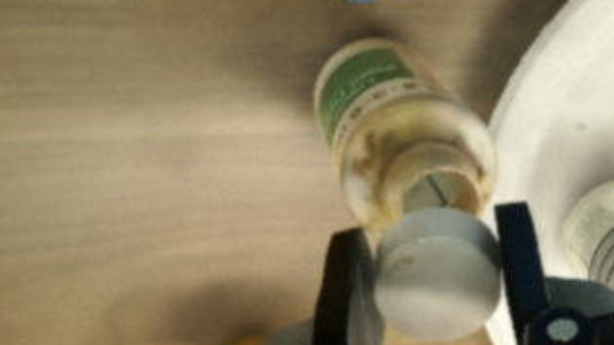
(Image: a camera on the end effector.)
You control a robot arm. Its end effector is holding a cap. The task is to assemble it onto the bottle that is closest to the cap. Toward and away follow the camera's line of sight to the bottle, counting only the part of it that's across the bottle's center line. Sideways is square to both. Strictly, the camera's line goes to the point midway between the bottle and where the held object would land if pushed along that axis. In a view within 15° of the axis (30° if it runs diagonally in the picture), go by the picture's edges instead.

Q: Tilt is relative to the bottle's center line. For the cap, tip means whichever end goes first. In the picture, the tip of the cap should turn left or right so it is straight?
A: left

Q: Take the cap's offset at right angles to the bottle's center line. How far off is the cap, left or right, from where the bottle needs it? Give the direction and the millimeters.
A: 7 mm left
